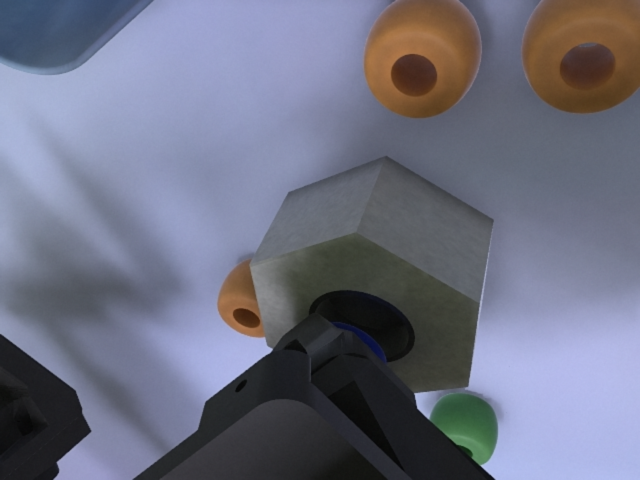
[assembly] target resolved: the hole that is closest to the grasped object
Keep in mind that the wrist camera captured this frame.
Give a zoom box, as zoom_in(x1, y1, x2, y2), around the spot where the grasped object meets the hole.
zoom_in(280, 230, 460, 410)
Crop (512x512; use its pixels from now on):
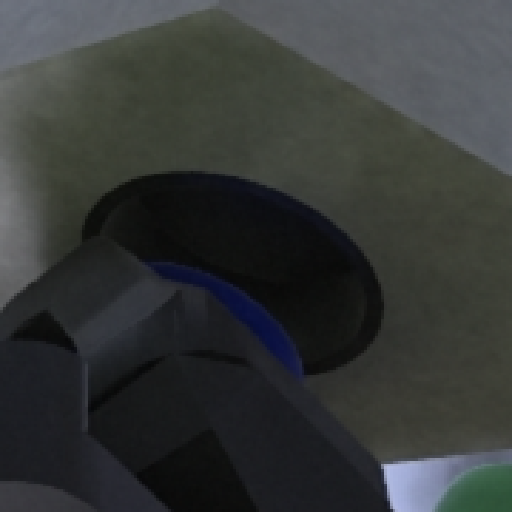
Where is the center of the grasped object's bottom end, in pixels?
(204, 330)
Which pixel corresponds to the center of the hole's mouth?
(229, 280)
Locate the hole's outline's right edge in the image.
(361, 325)
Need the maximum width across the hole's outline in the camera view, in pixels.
277 px
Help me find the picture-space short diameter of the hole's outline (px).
168 px
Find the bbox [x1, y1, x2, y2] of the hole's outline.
[97, 184, 365, 367]
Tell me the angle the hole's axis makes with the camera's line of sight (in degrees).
53 deg
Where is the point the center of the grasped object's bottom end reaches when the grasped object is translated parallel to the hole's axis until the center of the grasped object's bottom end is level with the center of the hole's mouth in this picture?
(209, 316)
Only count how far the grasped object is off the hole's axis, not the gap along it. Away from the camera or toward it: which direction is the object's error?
Away from the camera.
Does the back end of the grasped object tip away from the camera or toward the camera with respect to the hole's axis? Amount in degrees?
Away, 4 deg
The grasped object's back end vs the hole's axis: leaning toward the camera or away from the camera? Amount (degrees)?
Away, 4 deg
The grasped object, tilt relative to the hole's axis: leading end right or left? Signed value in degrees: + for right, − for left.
+9
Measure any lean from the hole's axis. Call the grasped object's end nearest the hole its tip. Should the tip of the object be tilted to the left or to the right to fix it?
The tip should be tilted to the left.
